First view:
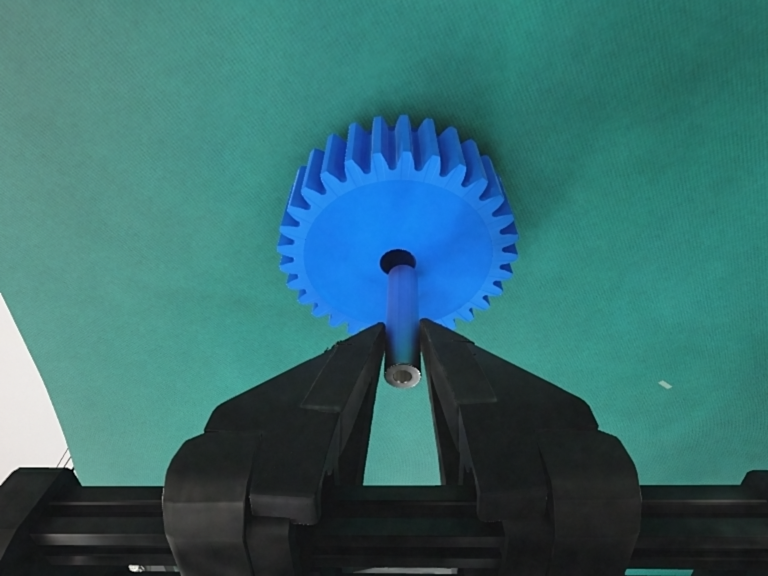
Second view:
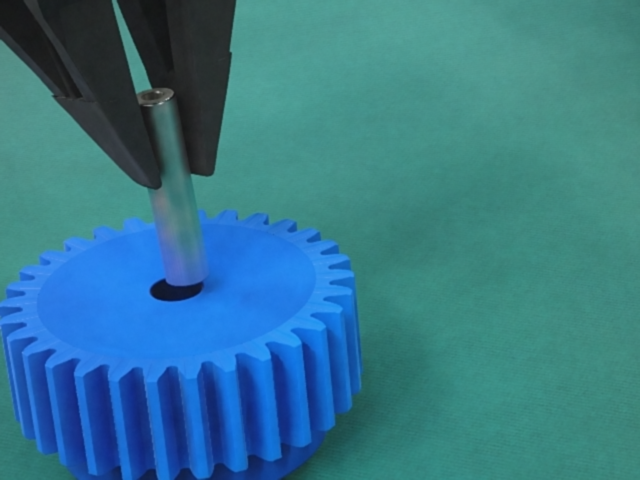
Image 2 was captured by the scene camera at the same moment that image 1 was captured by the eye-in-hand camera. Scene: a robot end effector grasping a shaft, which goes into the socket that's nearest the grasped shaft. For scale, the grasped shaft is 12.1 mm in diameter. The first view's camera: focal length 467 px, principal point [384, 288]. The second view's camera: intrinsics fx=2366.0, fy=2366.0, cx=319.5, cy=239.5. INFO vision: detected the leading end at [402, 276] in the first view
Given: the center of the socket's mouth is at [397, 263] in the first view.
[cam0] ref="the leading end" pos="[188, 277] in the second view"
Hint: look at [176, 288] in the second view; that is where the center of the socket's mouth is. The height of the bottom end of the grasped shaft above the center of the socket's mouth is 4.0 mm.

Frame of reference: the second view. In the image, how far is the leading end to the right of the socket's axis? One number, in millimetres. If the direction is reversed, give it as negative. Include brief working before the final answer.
Leading end at [188, 277], socket at [176, 288]
Gap along the axis ≈ 4.0 mm
Pushed straight in, it lands at [189, 290]
Its miss has a component of 12.7 px to the right
Scale that way ≈ 3.67 px/mm
Offset = 12.7 / 3.67 = 3.5 mm
So: 3.5
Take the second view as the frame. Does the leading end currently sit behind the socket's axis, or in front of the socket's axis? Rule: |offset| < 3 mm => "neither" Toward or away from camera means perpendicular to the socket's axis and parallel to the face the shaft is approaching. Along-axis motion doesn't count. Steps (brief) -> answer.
The second view: leading end at [188, 277], socket at [176, 288]
The first view: leading end at [402, 276], socket at [397, 263]
Let g be the gap along the axis, d the offset away from the second view's camera, and s the offset to the right in the second view
s ≈ 3.5 mm
In the second view it looks 2.6 mm out along the axis: 0.88 g + 0.47 d = 2.6
In the first view it looks 5.3 mm out along the axis: 0.64 g - 0.66 d + 0.39 s = 5.3
Solving: g = 4.0 mm, d = -2.0 mm
So: neither
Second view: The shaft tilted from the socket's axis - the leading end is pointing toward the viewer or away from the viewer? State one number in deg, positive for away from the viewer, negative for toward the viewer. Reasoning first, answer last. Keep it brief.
Leading end at [188, 277]
50 mm back along its center line: [154, 107]
If it were straight, that would be at [167, 109]
The difference has a component of 4.2 px away from the viewer
At about 1.53 px/mm, that's 4.2 / 1.53 = 2.7 mm
Its tail end leans asin(2.7 / 50) = 3° that way, so its leading end points toward the viewer
So: -3
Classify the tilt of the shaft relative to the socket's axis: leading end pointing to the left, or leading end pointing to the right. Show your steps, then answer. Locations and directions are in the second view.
Leading end at [188, 277]
50 mm back along its center line: [154, 107]
If it were straight, that would be at [167, 109]
The difference has a component of 12.6 px to the left
At about 3.81 px/mm, that's 12.6 / 3.81 = 3.3 mm
Its tail end leans asin(3.3 / 50) = 4° that way, so its leading end points to the right
So: right
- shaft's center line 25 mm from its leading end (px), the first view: [402, 317]
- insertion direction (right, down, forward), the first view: [0.00, -0.68, 0.74]
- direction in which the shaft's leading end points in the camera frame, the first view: [0.03, -0.62, 0.79]
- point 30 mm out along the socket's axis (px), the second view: [164, 189]
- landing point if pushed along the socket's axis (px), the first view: [402, 269]
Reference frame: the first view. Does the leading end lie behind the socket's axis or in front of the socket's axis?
behind
